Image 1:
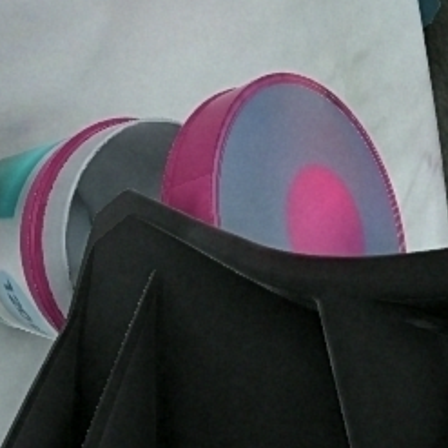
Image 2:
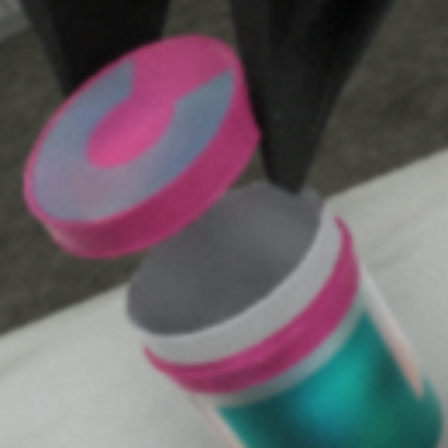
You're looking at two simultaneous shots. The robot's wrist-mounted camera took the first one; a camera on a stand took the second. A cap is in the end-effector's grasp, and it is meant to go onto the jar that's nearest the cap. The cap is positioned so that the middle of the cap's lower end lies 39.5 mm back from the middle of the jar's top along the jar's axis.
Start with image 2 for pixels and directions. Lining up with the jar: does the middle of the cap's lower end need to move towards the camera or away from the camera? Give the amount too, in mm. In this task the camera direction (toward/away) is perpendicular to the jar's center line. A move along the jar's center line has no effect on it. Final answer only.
Towards, 0.3 mm
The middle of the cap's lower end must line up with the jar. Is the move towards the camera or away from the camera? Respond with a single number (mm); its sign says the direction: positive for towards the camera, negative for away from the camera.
0.3
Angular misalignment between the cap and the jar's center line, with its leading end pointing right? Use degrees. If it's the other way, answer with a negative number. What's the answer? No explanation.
4
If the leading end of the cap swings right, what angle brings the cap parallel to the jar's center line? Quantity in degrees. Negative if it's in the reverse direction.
-4
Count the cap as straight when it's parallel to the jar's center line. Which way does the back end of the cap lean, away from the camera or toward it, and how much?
Toward the camera, 9 degrees.
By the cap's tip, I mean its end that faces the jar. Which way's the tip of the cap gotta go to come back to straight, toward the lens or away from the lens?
Toward
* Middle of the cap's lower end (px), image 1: (285, 240)
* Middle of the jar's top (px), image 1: (170, 241)
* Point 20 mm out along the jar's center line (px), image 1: (222, 241)
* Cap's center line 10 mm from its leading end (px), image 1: (320, 232)
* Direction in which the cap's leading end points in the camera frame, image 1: [-0.80, 0.22, 0.56]
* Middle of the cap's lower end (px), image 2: (152, 156)
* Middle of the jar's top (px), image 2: (222, 255)
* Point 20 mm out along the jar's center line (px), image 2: (188, 206)
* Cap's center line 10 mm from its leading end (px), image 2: (134, 133)
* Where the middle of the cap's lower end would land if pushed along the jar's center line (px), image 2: (220, 255)
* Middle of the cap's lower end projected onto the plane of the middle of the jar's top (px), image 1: (172, 241)
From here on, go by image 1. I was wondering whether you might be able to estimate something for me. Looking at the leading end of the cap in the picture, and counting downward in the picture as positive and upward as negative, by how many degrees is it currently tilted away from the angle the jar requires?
+10°
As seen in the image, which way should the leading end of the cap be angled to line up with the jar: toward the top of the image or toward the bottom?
top
